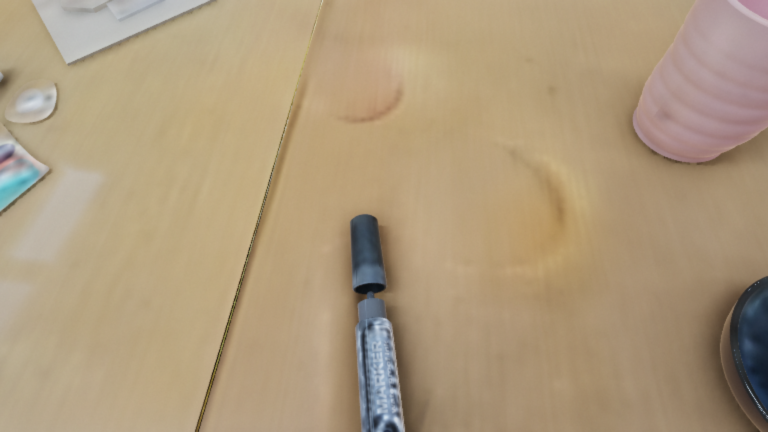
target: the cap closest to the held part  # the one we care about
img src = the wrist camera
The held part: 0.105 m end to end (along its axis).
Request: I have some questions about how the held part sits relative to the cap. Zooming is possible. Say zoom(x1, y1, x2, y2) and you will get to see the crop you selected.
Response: zoom(320, 280, 440, 400)
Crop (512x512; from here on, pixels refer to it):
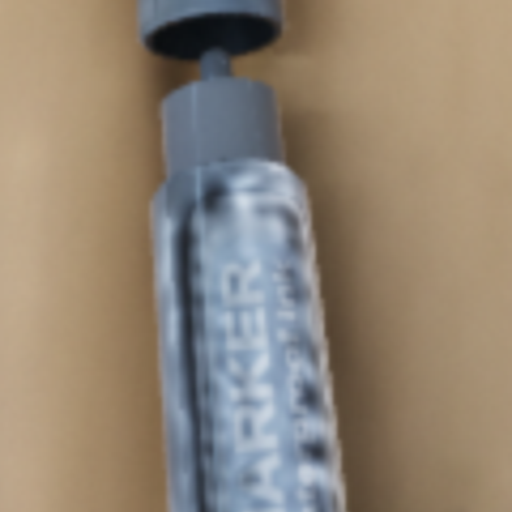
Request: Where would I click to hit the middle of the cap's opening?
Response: [213, 37]
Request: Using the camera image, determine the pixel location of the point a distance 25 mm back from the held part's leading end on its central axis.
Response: [232, 241]
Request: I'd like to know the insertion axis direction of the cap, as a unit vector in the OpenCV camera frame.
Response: [-0.11, -0.86, 0.50]
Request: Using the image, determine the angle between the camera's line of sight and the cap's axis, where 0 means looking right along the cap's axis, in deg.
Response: 70
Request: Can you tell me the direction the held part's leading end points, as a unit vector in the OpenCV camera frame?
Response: [-0.10, -0.80, 0.59]
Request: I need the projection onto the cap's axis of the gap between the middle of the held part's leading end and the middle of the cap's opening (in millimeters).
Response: 1.9
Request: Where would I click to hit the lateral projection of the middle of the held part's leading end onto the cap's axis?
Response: [214, 51]
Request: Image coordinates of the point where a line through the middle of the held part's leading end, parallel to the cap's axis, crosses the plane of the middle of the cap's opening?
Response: [213, 35]
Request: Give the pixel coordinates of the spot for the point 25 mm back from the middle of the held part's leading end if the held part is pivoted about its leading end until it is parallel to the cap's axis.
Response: [233, 248]
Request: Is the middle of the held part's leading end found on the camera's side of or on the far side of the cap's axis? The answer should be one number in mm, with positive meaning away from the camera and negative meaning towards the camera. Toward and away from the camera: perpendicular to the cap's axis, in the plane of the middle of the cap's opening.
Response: -0.6
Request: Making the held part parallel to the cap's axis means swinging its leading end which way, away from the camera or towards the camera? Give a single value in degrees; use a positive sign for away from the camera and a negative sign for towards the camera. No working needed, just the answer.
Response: -6
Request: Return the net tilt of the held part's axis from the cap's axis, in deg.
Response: 6
